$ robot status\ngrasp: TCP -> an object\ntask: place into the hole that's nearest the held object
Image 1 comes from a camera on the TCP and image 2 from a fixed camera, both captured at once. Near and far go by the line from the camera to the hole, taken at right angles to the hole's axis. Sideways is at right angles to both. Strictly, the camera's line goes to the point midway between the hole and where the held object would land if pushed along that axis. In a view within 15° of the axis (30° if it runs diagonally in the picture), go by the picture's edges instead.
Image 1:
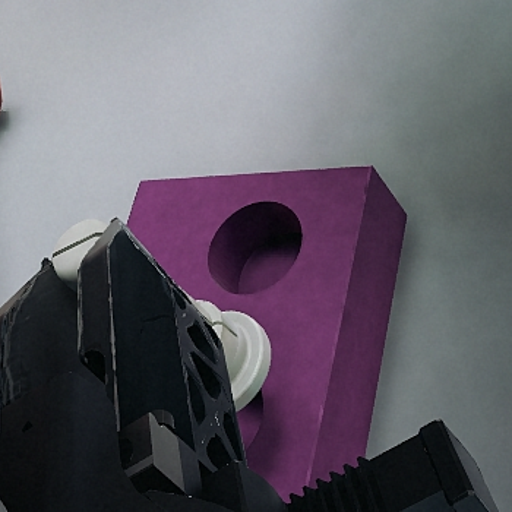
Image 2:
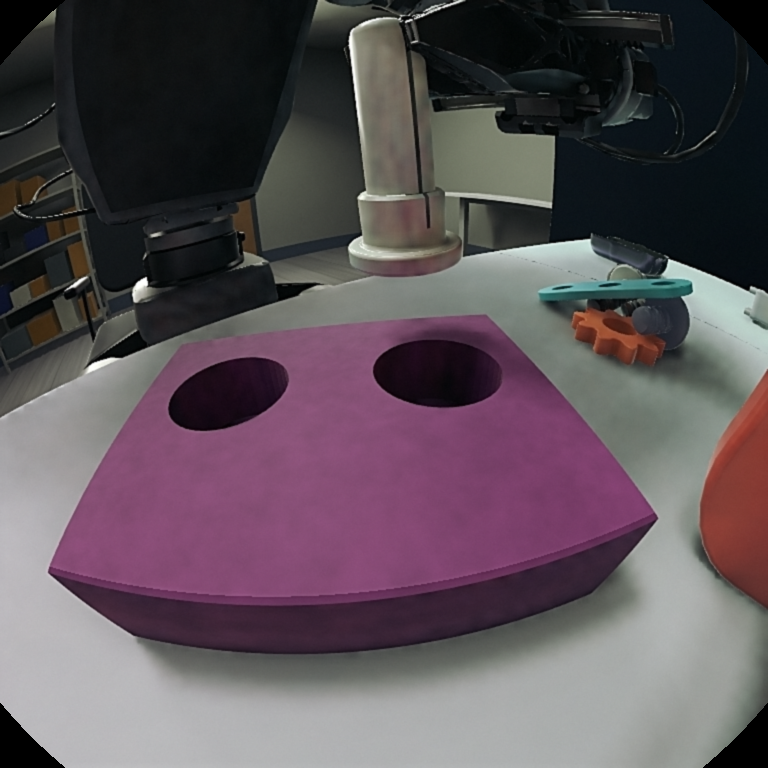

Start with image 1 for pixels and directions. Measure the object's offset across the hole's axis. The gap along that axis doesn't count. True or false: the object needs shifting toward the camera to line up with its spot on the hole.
False
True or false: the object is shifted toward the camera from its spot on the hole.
True
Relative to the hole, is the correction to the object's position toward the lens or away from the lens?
Away from the lens
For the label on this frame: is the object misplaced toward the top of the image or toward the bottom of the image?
Top
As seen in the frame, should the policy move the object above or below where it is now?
Below
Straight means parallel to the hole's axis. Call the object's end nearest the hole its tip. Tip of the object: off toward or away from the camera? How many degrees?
Toward, 7.1°
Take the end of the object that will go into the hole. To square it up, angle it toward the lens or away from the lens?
Away from the lens
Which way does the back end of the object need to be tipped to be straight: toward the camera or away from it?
The back end needs to be tipped toward the camera.
